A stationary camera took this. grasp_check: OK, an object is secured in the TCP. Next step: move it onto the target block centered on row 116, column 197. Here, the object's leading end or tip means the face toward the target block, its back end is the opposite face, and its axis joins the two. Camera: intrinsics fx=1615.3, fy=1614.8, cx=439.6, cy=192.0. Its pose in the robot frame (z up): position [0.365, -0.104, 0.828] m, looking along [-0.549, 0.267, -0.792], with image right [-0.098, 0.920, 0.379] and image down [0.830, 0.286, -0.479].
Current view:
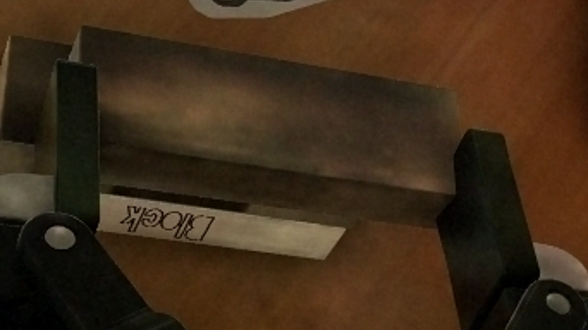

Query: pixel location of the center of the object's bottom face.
x=255, y=150

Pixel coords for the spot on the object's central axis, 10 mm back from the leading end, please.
x=271, y=124

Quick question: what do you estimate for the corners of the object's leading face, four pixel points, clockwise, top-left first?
x=64, y=65, x=429, y=125, x=436, y=230, x=58, y=178

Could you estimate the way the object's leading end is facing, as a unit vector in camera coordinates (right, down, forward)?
[-0.38, 0.46, 0.80]

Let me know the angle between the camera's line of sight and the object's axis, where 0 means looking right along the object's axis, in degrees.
34°

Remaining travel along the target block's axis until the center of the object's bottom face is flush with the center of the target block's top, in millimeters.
7.0 mm

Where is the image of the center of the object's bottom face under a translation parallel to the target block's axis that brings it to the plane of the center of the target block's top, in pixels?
x=245, y=168

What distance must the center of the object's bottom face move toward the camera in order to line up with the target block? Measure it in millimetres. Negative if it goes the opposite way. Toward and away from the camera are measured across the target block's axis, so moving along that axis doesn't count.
-5.5

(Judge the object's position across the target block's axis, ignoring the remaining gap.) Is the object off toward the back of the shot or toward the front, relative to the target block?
Toward the front

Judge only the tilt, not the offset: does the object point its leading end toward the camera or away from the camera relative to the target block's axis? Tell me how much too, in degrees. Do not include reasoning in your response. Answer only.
Away, 1°

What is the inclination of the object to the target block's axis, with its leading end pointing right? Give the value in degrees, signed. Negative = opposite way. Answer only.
-1

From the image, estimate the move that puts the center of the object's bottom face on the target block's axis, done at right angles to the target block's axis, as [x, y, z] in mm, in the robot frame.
[-8.4, -11.5, 0.0]

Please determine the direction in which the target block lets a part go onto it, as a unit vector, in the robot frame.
[0.00, 0.00, -1.00]

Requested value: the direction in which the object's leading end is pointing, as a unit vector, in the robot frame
[-0.02, -0.01, -1.00]

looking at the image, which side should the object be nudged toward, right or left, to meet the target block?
left

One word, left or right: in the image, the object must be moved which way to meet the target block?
left

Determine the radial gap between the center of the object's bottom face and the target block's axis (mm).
14.2 mm
